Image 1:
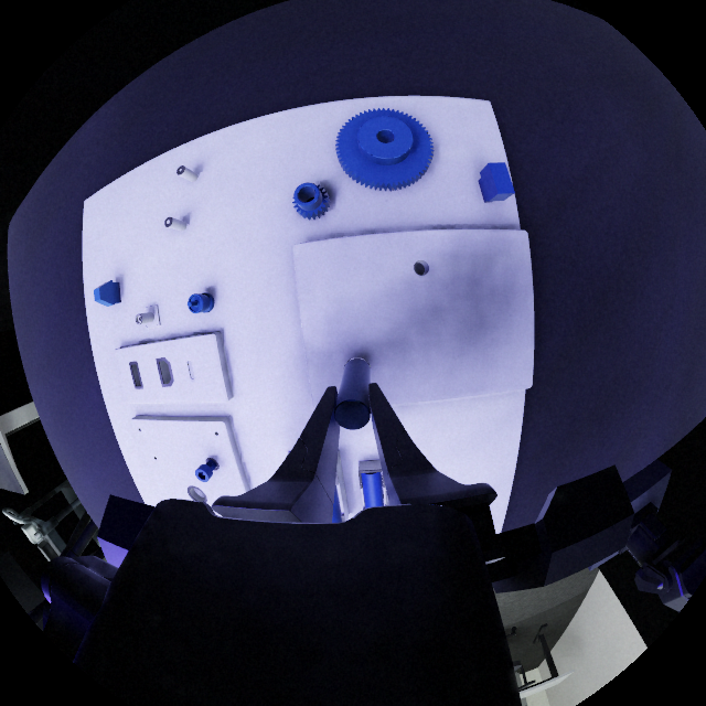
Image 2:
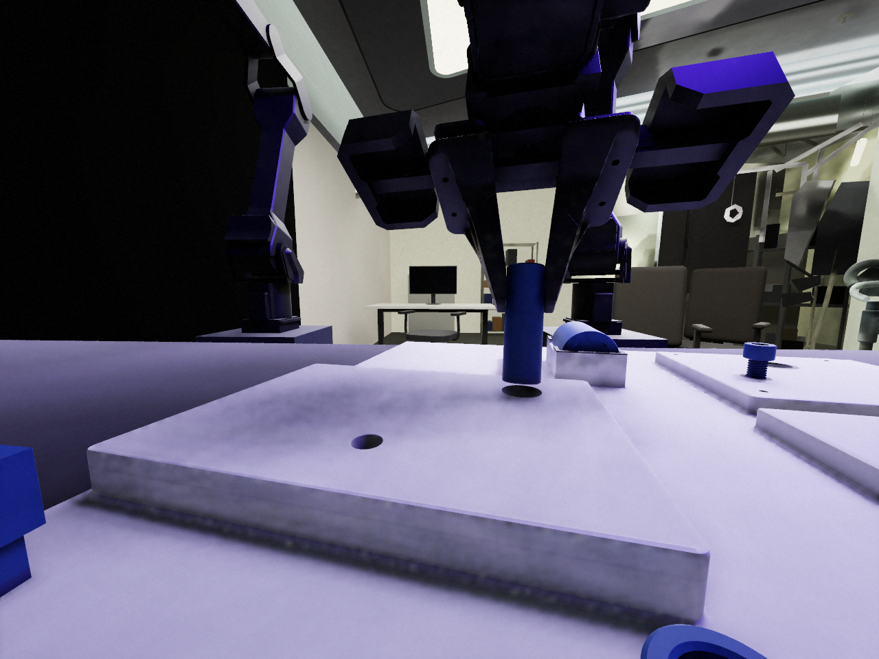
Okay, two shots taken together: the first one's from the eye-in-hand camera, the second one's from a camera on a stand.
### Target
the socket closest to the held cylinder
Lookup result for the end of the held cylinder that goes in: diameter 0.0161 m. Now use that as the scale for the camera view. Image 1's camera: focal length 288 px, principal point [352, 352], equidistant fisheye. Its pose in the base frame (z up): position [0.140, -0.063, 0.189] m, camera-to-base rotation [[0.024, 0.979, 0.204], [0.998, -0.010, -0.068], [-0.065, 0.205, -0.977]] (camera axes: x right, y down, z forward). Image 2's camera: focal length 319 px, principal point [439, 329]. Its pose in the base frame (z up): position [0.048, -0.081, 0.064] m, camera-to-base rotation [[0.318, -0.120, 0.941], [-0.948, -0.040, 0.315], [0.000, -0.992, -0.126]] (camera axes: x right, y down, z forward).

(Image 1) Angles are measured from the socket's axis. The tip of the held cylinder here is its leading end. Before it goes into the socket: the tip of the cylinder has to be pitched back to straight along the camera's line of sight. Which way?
Away from the lens

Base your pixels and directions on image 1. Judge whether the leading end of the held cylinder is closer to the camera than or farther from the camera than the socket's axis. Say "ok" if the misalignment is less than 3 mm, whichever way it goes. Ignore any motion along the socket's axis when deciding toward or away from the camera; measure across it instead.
ok

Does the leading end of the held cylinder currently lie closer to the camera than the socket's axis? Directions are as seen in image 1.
yes

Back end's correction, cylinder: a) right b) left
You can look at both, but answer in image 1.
b
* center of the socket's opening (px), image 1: [357, 371]
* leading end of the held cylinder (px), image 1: [357, 370]
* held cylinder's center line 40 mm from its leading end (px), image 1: [353, 405]
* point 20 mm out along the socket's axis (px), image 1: [355, 380]
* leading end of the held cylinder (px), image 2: [521, 381]
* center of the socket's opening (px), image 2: [521, 390]
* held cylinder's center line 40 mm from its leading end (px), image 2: [524, 288]
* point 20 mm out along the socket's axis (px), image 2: [523, 345]
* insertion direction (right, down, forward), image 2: [0.00, 0.99, 0.13]
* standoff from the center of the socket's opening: 4.4 mm
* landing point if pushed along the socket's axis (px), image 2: [520, 391]
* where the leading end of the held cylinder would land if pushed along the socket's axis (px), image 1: [357, 368]

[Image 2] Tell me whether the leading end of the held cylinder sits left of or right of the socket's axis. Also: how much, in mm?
left, 0.3 mm
